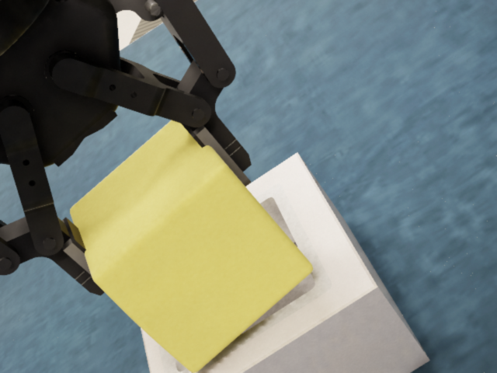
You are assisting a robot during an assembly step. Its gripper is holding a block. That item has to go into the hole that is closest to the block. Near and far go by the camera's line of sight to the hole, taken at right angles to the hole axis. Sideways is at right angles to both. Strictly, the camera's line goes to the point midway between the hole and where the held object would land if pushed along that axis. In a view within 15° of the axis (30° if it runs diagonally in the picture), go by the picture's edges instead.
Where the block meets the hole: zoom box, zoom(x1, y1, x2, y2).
zoom(100, 63, 410, 373)
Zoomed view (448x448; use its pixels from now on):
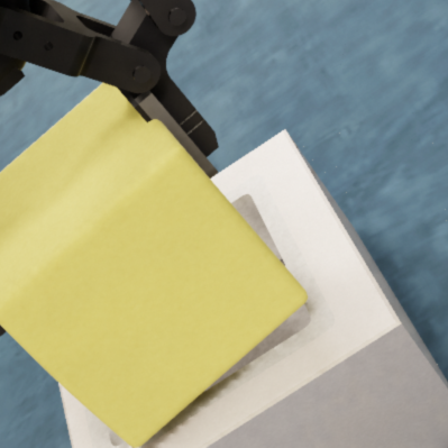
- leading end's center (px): [188, 323]
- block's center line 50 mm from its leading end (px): [93, 226]
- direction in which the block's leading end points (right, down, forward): [0.57, 0.65, 0.50]
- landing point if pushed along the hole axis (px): [196, 331]
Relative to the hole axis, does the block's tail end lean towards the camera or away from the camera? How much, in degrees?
away, 5 degrees
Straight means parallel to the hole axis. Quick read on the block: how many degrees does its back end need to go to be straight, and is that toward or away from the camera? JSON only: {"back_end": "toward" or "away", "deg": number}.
{"back_end": "toward", "deg": 5}
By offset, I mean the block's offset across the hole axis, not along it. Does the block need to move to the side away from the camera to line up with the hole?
Yes
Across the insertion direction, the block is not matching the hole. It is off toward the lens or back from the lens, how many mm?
Toward the lens, 11.4 mm.
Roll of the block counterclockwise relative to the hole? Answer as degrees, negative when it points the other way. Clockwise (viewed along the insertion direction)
+10
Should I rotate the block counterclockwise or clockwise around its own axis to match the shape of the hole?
clockwise
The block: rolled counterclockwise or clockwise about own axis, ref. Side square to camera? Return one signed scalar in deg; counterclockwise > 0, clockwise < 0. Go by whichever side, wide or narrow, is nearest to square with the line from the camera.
-6
